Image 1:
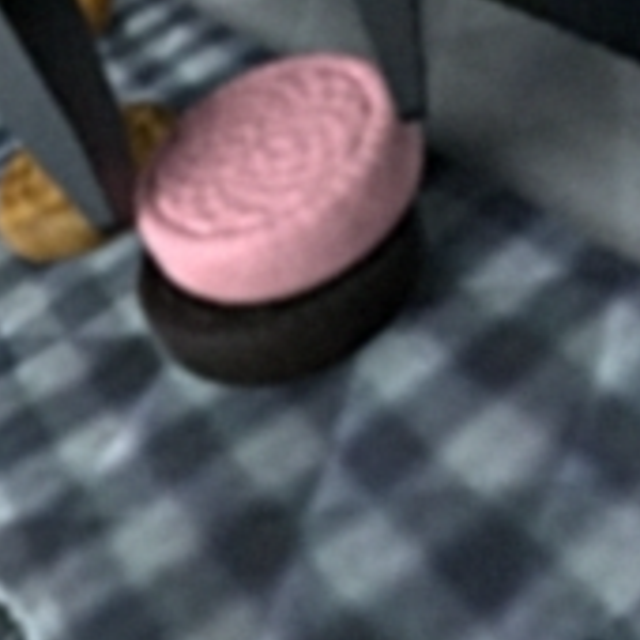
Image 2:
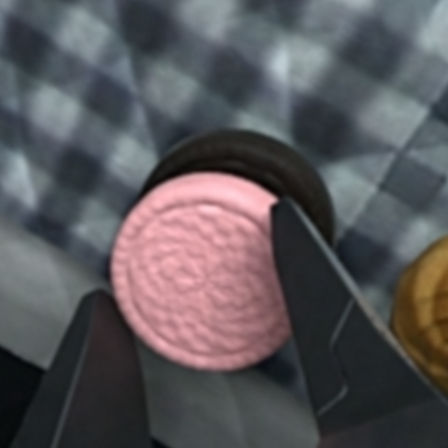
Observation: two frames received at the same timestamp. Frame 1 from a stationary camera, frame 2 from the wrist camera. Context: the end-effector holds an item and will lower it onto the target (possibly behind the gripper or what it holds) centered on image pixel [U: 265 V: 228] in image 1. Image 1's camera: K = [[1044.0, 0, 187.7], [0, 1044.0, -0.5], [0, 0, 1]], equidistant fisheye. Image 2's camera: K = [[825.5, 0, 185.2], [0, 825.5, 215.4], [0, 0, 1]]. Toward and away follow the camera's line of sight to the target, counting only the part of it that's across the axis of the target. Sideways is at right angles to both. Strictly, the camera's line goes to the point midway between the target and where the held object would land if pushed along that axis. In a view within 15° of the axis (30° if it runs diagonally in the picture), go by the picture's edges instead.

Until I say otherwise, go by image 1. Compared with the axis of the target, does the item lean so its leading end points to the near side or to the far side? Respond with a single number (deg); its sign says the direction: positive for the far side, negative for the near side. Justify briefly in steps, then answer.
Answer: If it were straight, the item would be seen about 57° from end-on
It's seen about 54° from end-on
Its tail end leans 57 - 54 = 3° to the near side, so its leading end points to the far side
So: +3

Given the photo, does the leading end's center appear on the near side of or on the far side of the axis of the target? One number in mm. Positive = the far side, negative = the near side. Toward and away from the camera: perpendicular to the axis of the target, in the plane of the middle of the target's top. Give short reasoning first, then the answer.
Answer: Image 1: leading end at (290, 194), target at (265, 228)
Image 2: leading end at (215, 264), target at (228, 239)
Let g be the gap along the axis, d the offset away from image 1's camera, and s the offset to the right in image 1
s ≈ 5.1 mm
In image 1 it looks 2.7 mm out along the axis: 0.82 g + 0.57 d - 0.01 s = 2.7
In image 2 it looks -0.1 mm across the axis (right is positive): 0.94 d - 0.34 s = -0.1
Solving: g = 2.1 mm, d = 1.7 mm
So: +1.7

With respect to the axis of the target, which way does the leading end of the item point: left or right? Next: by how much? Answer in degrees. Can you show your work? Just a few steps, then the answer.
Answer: Leading end at (290, 194)
10 mm back along its center line: (259, 142)
If it were straight, that would be at (263, 138)
The difference has a component of 5.6 px left
At about 7.52 px/mm, that's 5.6 / 7.52 = 0.7 mm
Its tail end leans asin(0.7 / 10) = 4° that way, so its leading end points right
So: 4° right
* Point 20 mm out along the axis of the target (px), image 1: (208, 113)
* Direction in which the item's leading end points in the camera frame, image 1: [0.46, 0.79, 0.41]
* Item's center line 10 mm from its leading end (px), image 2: (204, 284)
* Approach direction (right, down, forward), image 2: [0.26, -0.40, 0.88]
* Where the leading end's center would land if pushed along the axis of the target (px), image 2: (217, 259)
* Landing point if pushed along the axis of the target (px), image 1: (295, 206)
